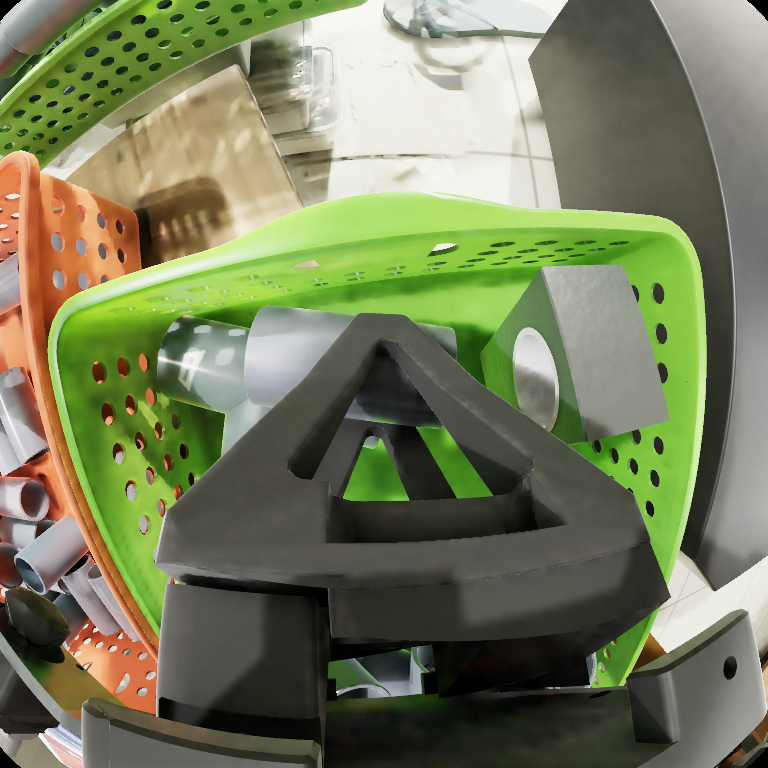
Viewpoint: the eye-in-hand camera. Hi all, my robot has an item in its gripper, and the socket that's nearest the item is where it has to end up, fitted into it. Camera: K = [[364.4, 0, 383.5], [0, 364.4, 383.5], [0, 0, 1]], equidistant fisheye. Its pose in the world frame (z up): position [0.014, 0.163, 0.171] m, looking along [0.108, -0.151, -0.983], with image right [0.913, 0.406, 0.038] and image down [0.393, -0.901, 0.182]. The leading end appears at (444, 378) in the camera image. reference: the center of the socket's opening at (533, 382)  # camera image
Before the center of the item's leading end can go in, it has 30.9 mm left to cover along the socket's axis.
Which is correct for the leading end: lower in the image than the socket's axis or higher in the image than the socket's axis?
higher

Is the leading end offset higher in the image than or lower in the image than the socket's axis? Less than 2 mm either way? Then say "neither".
higher

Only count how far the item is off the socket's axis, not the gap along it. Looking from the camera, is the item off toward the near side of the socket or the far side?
Near side

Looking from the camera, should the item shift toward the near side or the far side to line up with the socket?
Far side

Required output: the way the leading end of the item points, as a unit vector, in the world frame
[0.96, 0.28, 0.03]

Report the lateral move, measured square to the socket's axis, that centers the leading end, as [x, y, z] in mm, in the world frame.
[3.3, -5.4, -4.1]

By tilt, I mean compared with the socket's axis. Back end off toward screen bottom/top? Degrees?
Toward screen top, 15°

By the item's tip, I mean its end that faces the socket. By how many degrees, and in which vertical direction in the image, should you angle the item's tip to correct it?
15° up

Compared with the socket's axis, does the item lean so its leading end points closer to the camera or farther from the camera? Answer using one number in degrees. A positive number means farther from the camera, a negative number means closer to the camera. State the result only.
2

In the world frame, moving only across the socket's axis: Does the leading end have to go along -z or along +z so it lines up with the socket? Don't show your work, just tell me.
-z

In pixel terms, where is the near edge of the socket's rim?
(554, 380)

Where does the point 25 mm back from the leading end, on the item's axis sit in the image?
(361, 367)

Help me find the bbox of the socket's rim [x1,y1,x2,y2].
[515, 334, 555, 428]

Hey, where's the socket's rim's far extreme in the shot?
(516, 383)

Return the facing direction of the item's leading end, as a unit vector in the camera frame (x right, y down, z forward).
[0.99, 0.13, 0.03]

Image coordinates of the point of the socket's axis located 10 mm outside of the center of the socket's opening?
(505, 386)

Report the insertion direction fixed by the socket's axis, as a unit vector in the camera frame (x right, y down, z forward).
[0.99, -0.14, 0.01]

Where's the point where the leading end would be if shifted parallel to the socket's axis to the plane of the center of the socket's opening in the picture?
(537, 365)
